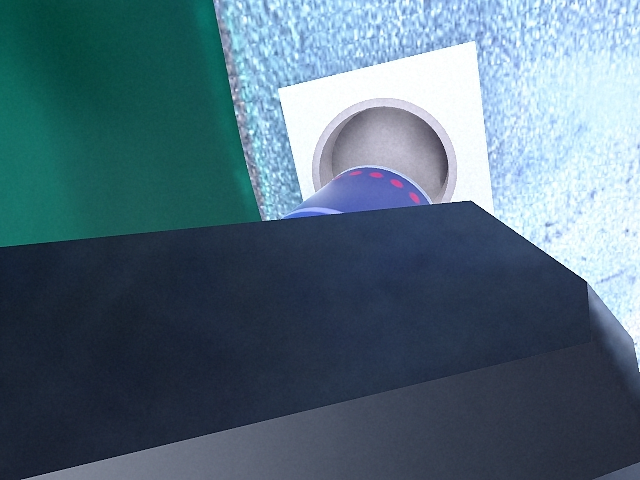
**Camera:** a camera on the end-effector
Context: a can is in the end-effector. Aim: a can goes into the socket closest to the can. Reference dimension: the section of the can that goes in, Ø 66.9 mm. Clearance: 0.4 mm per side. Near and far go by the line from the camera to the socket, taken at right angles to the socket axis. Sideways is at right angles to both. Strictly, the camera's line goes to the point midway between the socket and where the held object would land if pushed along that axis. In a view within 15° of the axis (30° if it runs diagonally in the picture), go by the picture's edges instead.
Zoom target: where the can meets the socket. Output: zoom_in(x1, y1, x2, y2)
zoom_in(170, 20, 540, 390)
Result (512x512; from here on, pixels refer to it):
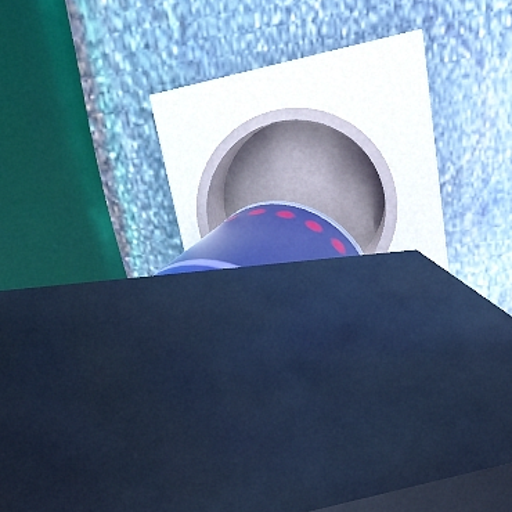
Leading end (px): (286, 287)
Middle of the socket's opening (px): (292, 212)
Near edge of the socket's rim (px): (338, 130)
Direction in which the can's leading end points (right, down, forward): [0.46, -0.43, 0.78]
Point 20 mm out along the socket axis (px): (285, 223)
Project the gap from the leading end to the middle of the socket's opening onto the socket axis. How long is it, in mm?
Hard to tell from nearly end-on: roughly 0 to 20 mm. A side view would settle it.
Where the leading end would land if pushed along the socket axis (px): (290, 276)
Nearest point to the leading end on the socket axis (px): (287, 219)
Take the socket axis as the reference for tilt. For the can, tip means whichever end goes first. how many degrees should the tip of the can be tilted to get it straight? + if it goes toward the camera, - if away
-14°
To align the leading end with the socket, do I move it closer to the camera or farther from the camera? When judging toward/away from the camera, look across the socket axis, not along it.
Closer
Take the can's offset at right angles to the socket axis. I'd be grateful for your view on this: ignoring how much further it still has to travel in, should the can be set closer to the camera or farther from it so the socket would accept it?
closer
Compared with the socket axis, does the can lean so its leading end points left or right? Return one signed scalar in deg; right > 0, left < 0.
8
